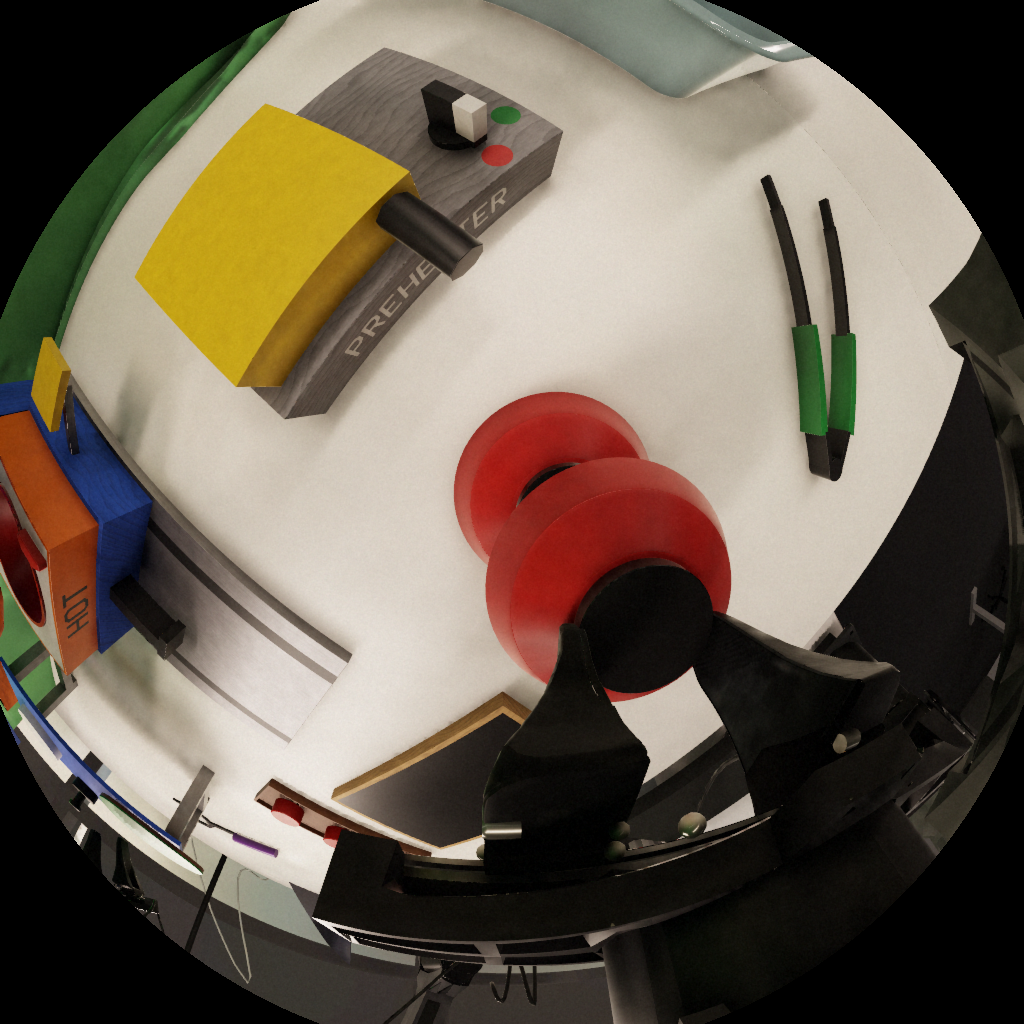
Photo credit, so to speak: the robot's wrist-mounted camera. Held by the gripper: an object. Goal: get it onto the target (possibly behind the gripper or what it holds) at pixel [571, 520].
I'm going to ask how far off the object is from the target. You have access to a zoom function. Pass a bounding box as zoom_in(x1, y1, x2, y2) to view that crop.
zoom_in(380, 360, 760, 740)
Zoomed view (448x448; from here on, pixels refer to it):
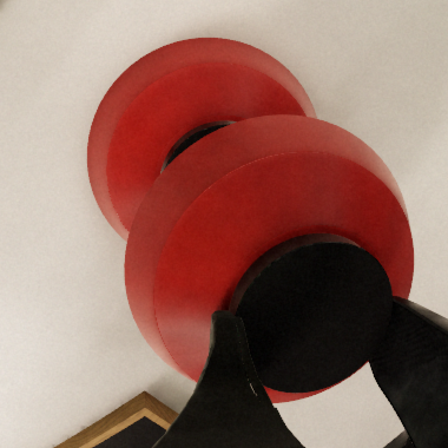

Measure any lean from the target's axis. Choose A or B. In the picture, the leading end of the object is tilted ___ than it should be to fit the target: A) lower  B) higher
A

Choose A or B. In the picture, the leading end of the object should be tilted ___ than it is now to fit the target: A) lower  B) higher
B

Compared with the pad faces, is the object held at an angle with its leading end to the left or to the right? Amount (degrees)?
0 degrees

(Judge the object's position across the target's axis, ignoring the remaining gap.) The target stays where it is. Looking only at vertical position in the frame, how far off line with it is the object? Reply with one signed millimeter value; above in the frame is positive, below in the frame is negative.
-24.2 mm

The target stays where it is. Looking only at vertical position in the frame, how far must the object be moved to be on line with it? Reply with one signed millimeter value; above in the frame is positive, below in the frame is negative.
+24.2 mm

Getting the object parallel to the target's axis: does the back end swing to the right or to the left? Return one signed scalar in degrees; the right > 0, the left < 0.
2

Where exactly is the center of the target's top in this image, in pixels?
x=226, y=189

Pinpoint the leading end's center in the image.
x=278, y=270

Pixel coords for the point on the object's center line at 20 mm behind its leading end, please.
x=295, y=293

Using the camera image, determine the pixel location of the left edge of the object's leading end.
x=124, y=273

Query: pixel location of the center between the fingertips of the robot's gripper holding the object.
x=304, y=330

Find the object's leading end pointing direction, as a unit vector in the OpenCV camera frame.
[-0.01, -0.17, 0.99]

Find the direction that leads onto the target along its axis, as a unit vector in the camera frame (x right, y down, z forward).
[-0.04, -0.30, 0.95]

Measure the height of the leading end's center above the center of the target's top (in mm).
16.3

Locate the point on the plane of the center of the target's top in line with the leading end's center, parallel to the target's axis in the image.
x=266, y=249
